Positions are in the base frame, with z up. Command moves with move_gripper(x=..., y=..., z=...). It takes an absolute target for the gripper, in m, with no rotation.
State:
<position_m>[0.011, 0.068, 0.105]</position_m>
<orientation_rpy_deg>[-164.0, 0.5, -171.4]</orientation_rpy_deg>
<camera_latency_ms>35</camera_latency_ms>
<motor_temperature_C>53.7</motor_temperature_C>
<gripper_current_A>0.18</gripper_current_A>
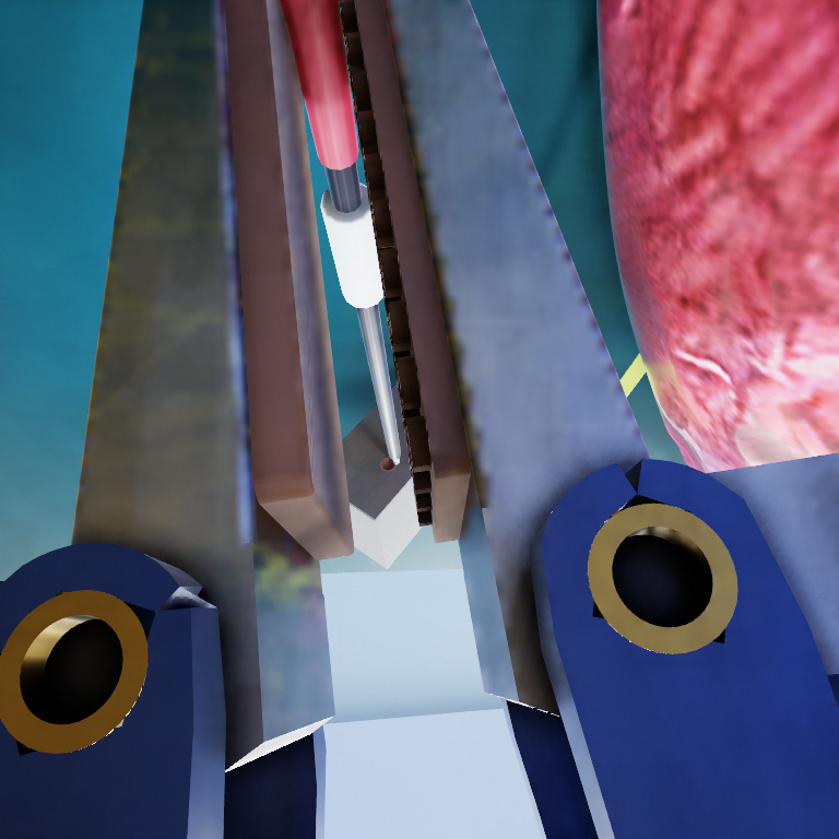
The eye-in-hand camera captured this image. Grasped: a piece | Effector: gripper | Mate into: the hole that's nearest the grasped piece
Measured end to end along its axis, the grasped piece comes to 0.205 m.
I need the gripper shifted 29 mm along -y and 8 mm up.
move_gripper(x=0.011, y=0.039, z=0.113)
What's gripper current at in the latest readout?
0.18 A
